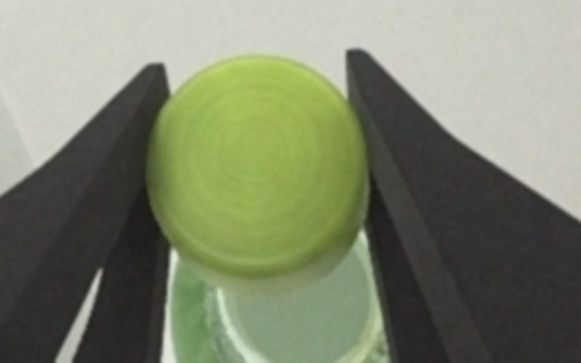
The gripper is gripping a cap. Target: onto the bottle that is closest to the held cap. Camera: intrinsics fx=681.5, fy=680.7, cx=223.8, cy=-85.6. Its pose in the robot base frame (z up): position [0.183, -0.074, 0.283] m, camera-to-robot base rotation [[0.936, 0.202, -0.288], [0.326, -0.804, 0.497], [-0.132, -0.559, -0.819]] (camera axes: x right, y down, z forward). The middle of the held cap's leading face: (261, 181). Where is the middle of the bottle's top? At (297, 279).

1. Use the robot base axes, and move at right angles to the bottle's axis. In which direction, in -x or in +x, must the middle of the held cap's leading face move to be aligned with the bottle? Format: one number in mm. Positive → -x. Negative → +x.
-6.5

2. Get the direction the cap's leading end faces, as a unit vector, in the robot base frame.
[0.03, -0.09, -1.00]

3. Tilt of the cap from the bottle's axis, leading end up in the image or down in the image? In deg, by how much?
down, 5°

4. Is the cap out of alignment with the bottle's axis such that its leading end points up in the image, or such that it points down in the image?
down

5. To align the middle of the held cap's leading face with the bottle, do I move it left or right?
right

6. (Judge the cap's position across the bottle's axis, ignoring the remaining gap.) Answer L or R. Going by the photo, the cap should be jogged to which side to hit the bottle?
R

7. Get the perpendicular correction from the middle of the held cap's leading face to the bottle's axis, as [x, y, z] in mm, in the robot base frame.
[6.5, -8.1, 0.0]

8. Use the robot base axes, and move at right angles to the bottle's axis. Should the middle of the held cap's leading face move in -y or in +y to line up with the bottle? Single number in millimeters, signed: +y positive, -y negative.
-8.1

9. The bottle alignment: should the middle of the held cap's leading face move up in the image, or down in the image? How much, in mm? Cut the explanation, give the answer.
down, 9.7 mm

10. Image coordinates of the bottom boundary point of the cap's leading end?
(264, 299)

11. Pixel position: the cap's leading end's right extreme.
(367, 177)

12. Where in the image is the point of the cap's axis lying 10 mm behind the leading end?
(254, 156)

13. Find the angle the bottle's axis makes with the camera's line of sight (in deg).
7°

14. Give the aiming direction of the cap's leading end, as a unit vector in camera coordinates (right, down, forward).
[0.13, 0.63, 0.76]

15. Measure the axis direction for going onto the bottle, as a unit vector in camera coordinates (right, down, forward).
[0.13, 0.56, 0.82]

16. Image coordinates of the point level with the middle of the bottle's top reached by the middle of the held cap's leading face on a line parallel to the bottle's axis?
(274, 217)

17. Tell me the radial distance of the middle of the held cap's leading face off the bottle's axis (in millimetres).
10.3 mm
